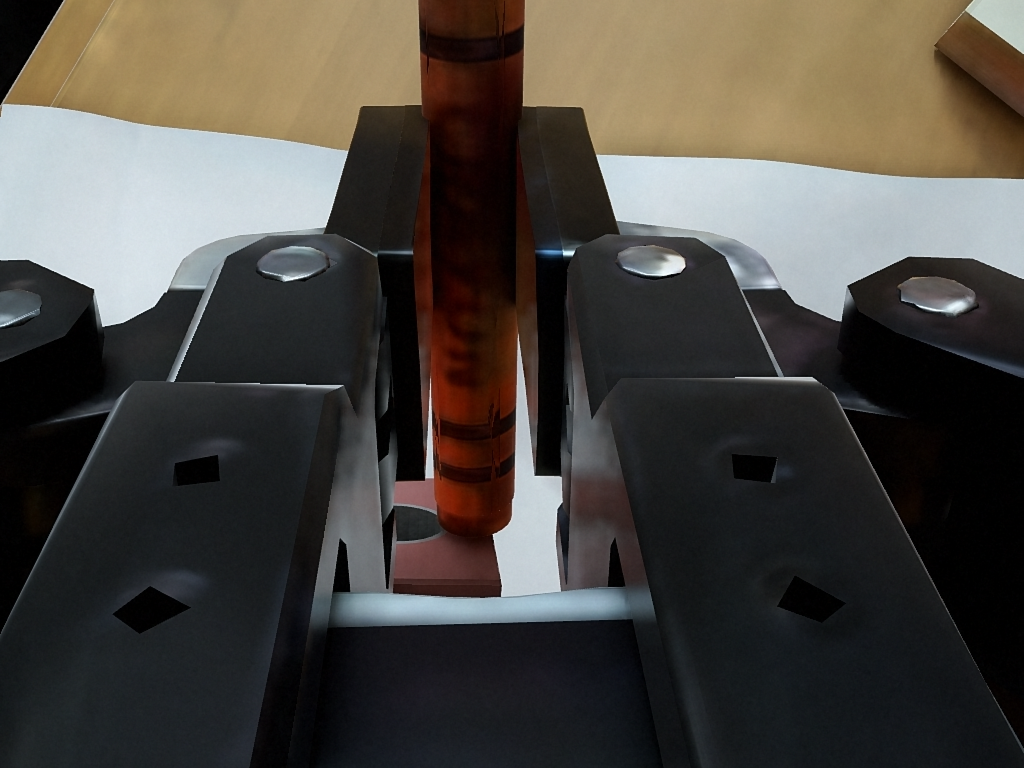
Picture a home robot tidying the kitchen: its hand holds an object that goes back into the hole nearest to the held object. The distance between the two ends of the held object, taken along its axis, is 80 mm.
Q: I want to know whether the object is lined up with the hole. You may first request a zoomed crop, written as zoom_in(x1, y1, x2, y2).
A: zoom_in(310, 220, 680, 590)
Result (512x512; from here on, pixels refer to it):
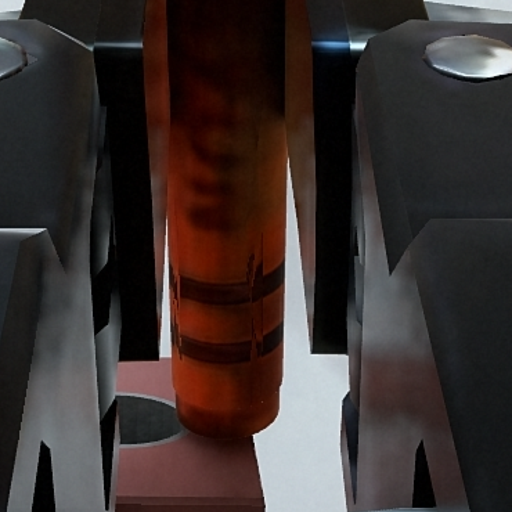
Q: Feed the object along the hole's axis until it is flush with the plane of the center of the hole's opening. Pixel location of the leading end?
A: (227,424)
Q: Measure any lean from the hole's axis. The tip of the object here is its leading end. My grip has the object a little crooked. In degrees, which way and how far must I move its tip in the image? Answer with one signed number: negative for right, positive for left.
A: 4°
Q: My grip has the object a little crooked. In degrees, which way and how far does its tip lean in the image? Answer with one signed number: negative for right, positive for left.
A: -4°
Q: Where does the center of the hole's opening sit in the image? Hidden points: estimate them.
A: (118,418)
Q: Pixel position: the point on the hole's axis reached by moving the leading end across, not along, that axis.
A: (119,408)
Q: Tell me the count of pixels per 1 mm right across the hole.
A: 10.9
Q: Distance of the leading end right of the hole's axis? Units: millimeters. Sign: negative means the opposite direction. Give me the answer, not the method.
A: +10.0
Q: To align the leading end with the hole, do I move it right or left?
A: left
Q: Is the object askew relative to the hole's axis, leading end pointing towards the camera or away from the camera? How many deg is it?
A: away, 17 degrees
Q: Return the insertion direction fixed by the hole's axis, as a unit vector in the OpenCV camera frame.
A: [-0.07, 0.95, 0.32]
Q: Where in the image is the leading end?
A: (227,414)
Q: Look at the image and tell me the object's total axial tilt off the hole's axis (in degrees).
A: 17 degrees
